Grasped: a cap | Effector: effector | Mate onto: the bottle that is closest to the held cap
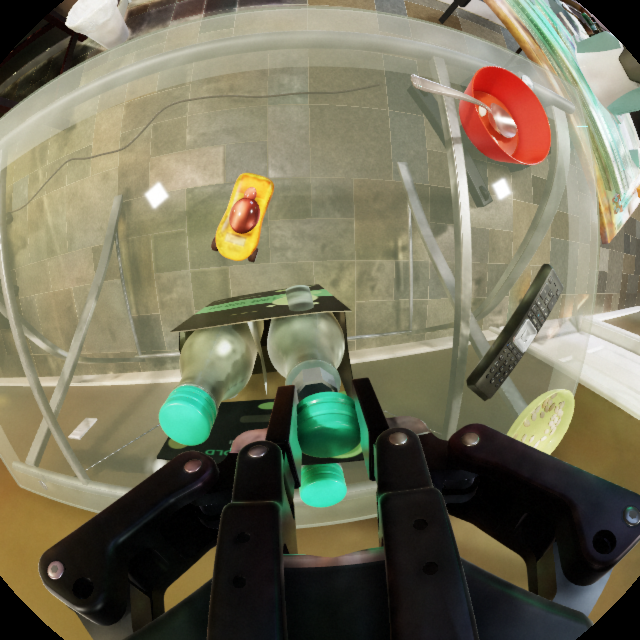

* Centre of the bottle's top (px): (316, 400)
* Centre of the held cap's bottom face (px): (325, 411)
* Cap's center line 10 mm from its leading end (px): (327, 431)
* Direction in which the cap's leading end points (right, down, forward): [-0.09, -0.57, 0.82]
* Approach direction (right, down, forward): [-0.11, -0.27, 0.96]
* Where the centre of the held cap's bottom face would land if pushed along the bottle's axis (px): (323, 403)
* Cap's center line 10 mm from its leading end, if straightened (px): (328, 425)
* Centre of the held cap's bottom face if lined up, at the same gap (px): (317, 407)

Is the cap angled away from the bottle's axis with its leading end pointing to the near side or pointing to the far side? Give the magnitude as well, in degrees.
19° to the near side

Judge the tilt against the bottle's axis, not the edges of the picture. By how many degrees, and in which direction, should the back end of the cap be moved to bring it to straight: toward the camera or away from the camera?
19°, toward the camera

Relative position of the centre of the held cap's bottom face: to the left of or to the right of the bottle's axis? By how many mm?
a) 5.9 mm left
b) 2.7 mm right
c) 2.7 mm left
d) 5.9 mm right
b

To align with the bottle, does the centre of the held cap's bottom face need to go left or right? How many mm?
2.7 mm left

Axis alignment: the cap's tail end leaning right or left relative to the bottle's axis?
Left

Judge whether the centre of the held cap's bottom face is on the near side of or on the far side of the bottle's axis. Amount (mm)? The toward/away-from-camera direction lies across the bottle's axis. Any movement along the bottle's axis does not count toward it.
2.3 mm to the far side
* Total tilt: 19°
